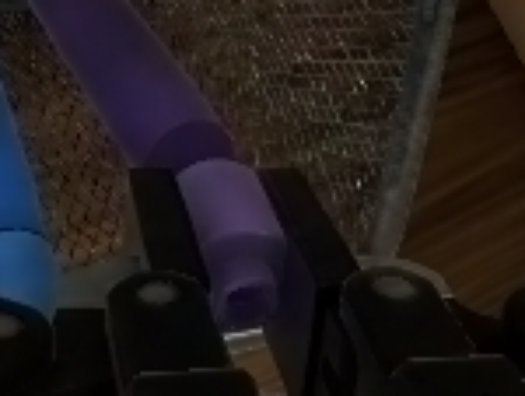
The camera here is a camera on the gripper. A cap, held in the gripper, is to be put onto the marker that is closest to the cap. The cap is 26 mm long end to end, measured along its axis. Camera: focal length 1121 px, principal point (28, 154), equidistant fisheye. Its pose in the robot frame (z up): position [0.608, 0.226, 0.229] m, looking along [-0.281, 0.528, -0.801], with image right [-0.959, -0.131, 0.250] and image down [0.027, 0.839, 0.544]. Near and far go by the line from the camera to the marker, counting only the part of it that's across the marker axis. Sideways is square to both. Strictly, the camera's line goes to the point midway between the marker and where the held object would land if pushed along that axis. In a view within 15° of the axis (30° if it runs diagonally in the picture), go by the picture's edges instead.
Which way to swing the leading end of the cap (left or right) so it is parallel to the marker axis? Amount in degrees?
Left, 9°
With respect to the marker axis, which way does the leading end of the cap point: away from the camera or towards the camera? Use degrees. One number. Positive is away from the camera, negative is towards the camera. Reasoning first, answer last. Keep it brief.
Leading end at (213, 201)
20 mm back along its center line: (237, 279)
If it were straight, that would be at (266, 283)
The difference has a component of 16.9 px towards the camera
At about 4.79 px/mm, that's 16.9 / 4.79 = 3.5 mm
Its rear end leans asin(3.5 / 20) = 10° that way, so its leading end points away from the camera
Answer: 10
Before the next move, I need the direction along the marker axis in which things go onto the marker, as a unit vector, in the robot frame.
[0.00, 0.00, -1.00]
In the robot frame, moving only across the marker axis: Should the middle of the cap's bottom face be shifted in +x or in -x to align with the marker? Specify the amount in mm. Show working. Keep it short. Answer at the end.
Move right ≈ 0.3 mm, along [-0.78, -0.63, 0.00]
Move away from the camera ≈ 0.6 mm, along [-0.63, 0.78, 0.00]
x: 0.3 × -0.78 + 0.6 × -0.63 = -0.6 mm
Answer: -x, 0.6 mm
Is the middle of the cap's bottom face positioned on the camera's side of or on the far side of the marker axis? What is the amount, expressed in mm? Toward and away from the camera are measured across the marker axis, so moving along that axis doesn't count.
Camera's side, 0.6 mm
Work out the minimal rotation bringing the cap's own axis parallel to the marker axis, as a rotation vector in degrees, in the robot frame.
[-2, -13, 0]
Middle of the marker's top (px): (189, 161)
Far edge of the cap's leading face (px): (235, 237)
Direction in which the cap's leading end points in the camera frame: [-0.03, -0.50, 0.86]
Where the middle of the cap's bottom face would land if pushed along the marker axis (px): (186, 160)
